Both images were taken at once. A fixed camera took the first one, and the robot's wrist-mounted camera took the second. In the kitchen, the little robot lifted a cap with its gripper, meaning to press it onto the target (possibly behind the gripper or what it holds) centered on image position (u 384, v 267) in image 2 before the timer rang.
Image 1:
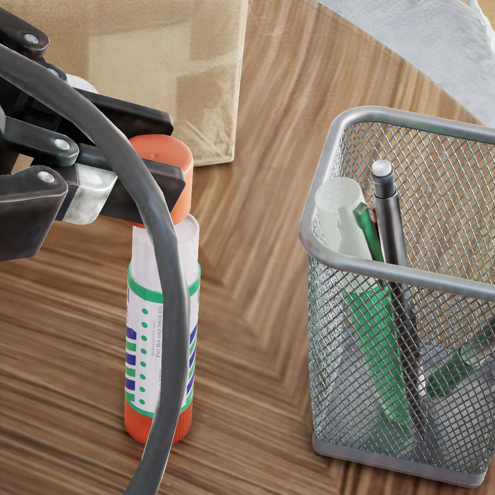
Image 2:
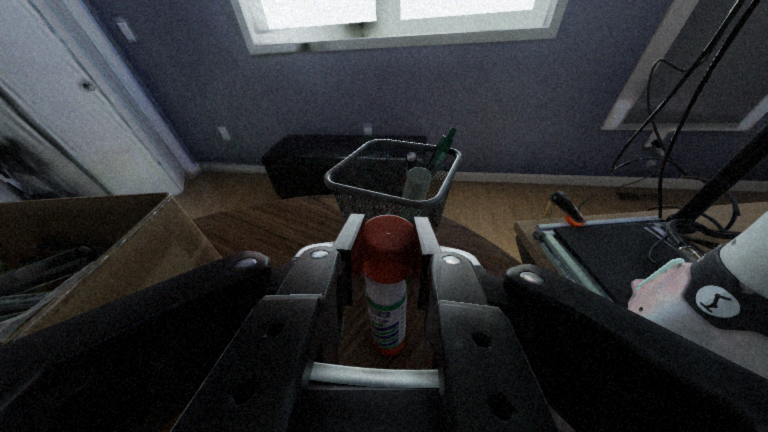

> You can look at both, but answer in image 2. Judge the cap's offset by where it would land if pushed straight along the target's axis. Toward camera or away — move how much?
6 mm away from the camera.

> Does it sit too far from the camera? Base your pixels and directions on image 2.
No.

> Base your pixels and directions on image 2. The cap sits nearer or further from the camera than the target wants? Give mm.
Nearer, 6 mm.

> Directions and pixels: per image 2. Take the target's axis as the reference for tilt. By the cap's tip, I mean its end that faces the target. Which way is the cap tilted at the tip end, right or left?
Left

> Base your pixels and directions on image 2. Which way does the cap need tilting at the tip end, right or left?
Right

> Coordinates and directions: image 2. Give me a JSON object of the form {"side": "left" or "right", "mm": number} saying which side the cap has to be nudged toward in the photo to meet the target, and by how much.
{"side": "left", "mm": 2}

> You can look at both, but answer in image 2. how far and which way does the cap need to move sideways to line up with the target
2 mm left

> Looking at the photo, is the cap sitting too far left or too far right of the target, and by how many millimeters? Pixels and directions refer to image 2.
Too far right, 2 mm
